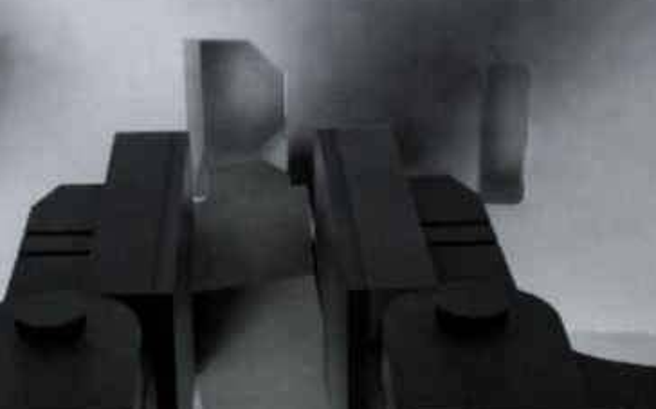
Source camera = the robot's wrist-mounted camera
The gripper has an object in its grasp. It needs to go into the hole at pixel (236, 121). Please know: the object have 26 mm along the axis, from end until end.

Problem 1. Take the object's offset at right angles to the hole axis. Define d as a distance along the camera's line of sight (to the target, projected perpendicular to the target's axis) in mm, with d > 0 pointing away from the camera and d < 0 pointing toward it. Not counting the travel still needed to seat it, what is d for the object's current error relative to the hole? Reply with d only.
10.6
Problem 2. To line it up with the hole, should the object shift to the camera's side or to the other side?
the camera's side
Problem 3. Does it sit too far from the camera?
Yes.
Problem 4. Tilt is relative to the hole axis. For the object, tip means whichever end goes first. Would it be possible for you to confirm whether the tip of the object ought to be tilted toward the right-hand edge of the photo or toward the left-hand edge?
It ought to be tilted toward the right-hand edge.
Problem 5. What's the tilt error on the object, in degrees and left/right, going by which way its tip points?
6° left
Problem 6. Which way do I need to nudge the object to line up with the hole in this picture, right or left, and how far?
Left, 4.3 mm
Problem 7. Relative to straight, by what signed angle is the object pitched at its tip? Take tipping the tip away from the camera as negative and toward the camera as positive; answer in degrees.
-3°
